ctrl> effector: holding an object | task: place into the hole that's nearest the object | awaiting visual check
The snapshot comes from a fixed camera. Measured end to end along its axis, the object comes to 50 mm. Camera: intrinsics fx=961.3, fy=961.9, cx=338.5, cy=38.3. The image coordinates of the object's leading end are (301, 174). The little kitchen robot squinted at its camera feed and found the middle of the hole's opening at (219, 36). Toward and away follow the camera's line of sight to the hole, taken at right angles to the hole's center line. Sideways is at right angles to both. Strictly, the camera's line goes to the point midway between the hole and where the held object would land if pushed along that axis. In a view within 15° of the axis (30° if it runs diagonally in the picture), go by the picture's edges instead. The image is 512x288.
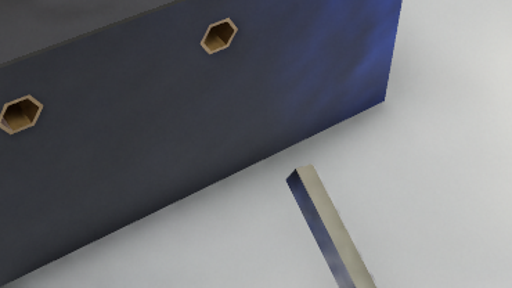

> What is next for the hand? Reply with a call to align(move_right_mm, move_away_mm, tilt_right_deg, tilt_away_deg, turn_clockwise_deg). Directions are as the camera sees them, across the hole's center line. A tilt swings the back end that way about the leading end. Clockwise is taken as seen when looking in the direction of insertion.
align(5.3, -0.5, 13, -2, 0)

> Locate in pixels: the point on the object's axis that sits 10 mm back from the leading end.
(329, 228)

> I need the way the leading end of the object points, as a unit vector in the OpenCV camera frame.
[-0.43, -0.72, 0.55]

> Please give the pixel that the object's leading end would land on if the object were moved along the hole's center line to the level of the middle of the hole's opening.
(197, 58)

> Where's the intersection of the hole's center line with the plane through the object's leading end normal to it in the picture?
(325, 149)

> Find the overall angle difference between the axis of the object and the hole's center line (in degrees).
13
